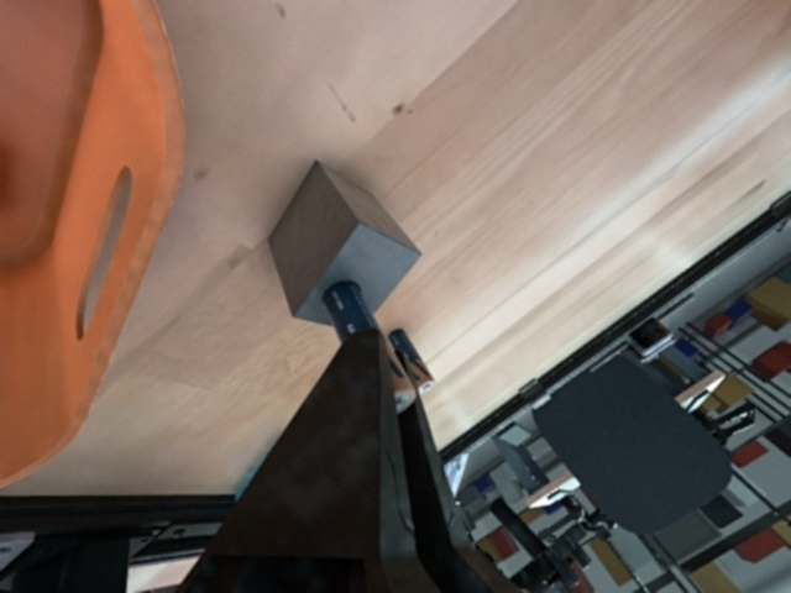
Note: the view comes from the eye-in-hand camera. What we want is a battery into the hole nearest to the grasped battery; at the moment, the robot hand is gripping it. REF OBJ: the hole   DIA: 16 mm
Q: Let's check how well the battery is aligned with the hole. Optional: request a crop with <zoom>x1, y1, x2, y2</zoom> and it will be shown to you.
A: <zoom>260, 220, 390, 350</zoom>
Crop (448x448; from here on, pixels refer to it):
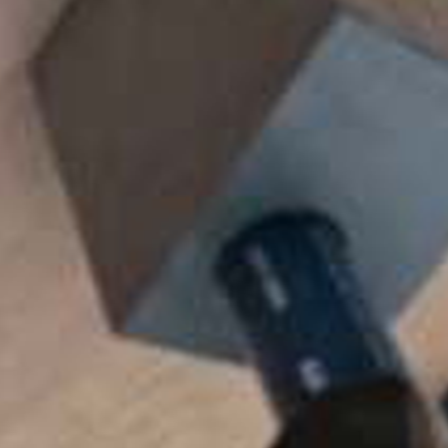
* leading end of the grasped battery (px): [277, 258]
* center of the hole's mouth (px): [281, 265]
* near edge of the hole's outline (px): [258, 217]
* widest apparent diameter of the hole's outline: 145 px
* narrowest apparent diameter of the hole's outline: 101 px
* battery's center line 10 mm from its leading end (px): [307, 320]
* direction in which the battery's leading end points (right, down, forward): [-0.41, -0.64, 0.64]
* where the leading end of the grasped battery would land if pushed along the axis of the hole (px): [276, 255]
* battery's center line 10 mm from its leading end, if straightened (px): [307, 319]

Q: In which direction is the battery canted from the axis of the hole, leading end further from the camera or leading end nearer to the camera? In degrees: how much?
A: 0°

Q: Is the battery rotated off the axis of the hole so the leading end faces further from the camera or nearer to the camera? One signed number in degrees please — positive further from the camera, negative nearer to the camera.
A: 0

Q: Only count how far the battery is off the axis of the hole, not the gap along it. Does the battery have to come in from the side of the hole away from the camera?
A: No

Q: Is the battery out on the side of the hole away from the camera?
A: No
